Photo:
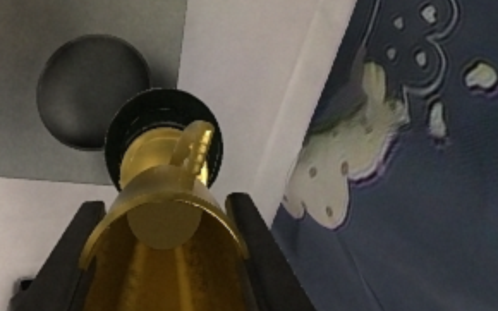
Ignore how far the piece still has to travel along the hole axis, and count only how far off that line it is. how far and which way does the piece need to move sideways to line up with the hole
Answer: 28 mm left
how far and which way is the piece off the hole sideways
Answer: 28 mm right
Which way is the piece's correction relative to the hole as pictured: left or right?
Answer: Left
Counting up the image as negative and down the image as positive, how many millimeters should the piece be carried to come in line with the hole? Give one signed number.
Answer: -23 mm
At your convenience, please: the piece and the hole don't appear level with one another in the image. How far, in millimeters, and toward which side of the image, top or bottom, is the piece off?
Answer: Toward the bottom, 23 mm
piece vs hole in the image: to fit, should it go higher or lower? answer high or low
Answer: high
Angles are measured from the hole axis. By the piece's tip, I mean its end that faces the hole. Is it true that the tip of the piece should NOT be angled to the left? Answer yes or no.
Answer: no
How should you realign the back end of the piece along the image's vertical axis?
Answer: Tilt it up
